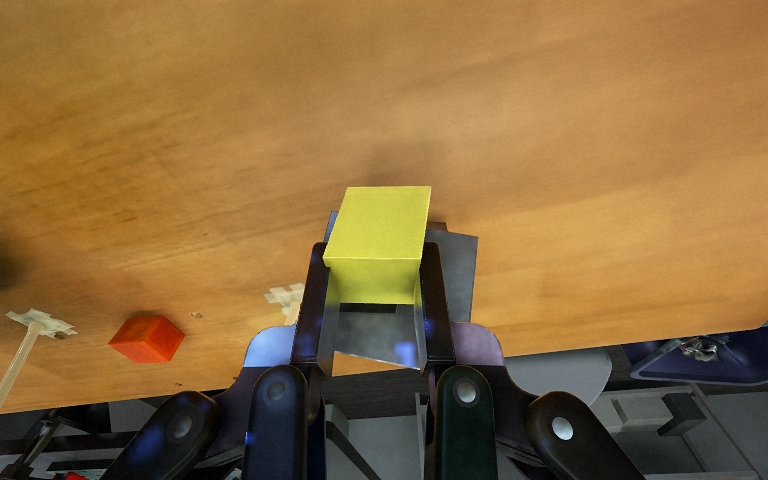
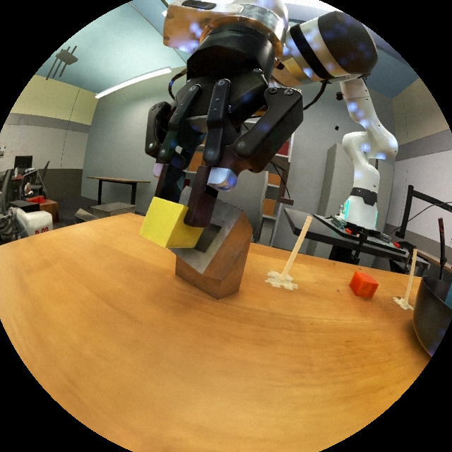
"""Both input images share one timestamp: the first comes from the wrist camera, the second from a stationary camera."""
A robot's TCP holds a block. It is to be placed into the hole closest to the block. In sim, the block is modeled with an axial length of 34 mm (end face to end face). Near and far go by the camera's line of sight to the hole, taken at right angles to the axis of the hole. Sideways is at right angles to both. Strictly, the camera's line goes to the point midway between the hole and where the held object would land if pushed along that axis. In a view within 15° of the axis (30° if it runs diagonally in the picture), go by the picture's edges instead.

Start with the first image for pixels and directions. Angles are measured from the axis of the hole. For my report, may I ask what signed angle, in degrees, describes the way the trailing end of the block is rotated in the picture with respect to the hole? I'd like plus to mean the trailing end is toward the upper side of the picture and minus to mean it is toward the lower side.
+15°
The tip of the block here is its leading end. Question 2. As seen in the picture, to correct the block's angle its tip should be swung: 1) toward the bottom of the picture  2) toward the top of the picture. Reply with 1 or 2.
2
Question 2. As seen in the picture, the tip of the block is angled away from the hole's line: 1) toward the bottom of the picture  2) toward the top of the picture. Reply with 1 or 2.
1
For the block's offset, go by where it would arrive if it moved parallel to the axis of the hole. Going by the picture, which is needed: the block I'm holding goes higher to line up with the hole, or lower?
lower
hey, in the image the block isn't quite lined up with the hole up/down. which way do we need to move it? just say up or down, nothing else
down
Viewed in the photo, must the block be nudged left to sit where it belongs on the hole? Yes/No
Yes
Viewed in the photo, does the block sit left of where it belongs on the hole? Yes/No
No
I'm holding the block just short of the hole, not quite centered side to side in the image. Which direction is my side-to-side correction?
Leftward.
